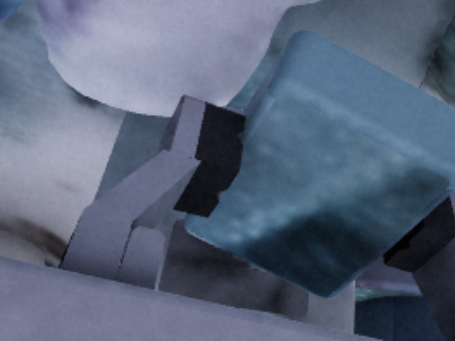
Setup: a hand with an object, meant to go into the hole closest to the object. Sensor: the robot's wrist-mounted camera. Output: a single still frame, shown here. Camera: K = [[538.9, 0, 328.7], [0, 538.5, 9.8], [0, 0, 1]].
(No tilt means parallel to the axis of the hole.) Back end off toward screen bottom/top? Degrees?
Toward screen top, 10°
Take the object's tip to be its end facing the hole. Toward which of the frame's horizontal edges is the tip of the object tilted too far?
Toward the bottom edge
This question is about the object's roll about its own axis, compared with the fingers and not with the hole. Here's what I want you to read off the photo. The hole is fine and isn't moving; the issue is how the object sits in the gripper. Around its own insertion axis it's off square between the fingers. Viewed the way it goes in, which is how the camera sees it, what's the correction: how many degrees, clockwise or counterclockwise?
13 degrees counterclockwise
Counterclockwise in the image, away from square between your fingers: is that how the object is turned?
No
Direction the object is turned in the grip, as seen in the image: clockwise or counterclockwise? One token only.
clockwise
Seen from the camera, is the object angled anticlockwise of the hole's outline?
No
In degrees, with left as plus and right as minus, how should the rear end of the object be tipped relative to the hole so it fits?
+7°
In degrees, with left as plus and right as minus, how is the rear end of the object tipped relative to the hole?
-7°
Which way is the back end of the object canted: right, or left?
It's canted right.
